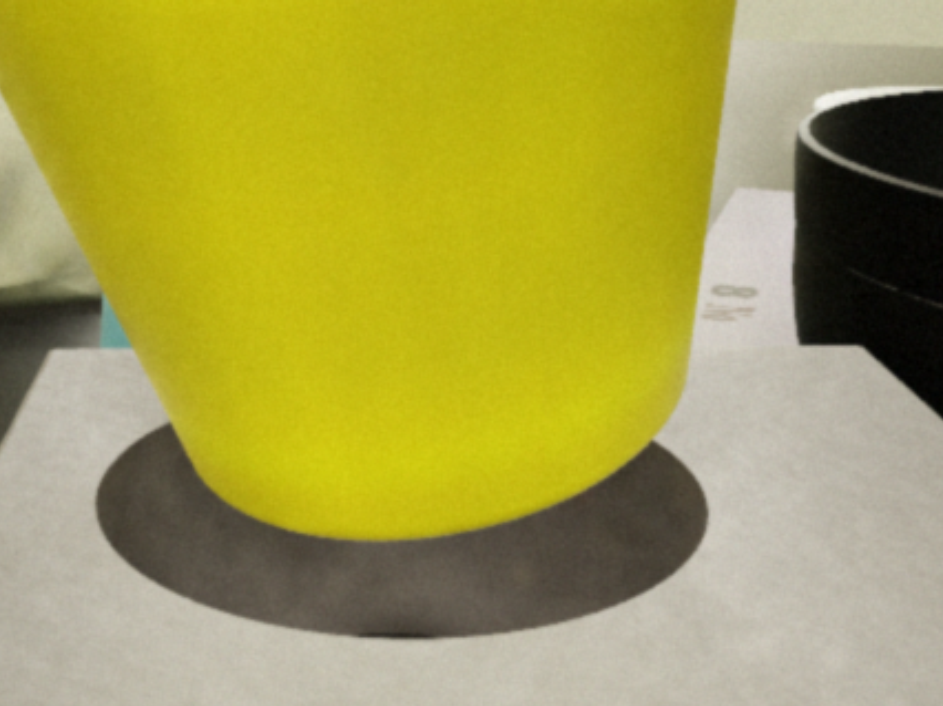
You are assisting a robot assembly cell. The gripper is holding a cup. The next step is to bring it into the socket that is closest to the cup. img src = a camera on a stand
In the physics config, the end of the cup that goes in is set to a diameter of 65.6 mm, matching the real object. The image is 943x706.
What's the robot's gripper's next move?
Tilt the cup's upper end 11° right and 10° away from the camera, pivoting on its bottom. Shift the cup 3.3 mm left and 5.4 mm toward the camera. Then push it straight in.
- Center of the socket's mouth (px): x=401, y=484
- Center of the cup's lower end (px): x=433, y=397
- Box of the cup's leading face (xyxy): [192, 279, 686, 548]
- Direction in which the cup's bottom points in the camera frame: [0.18, 0.75, 0.64]
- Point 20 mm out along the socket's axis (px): x=404, y=304
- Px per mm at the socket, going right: 9.1
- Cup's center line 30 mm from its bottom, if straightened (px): x=442, y=107
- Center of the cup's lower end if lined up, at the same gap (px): x=402, y=414
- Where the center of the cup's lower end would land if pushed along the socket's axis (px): x=430, y=465
